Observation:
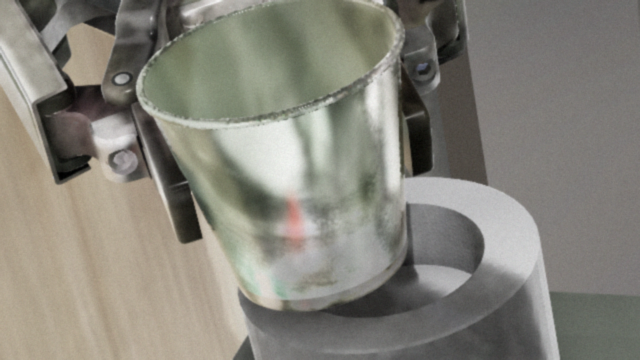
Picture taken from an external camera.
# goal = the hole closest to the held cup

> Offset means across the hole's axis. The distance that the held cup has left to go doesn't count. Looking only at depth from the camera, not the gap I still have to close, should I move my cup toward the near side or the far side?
Toward the far side.

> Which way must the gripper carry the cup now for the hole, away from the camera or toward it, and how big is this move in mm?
Away from the camera, 7.0 mm.

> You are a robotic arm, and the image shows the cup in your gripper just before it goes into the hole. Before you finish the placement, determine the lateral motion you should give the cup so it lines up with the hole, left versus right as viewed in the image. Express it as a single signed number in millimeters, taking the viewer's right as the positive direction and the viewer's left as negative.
+17.1 mm

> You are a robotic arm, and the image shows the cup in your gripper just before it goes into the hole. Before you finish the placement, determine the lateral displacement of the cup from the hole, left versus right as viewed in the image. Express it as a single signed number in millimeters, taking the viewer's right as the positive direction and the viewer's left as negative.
-17.1 mm

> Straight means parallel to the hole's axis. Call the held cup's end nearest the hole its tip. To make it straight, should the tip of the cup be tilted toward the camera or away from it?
The tip should be tilted 2° away from the camera.

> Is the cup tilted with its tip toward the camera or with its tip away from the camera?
It's tilted 2° with its tip toward the camera.

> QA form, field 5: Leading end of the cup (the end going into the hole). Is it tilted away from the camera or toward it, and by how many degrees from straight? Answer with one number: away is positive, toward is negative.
-2°
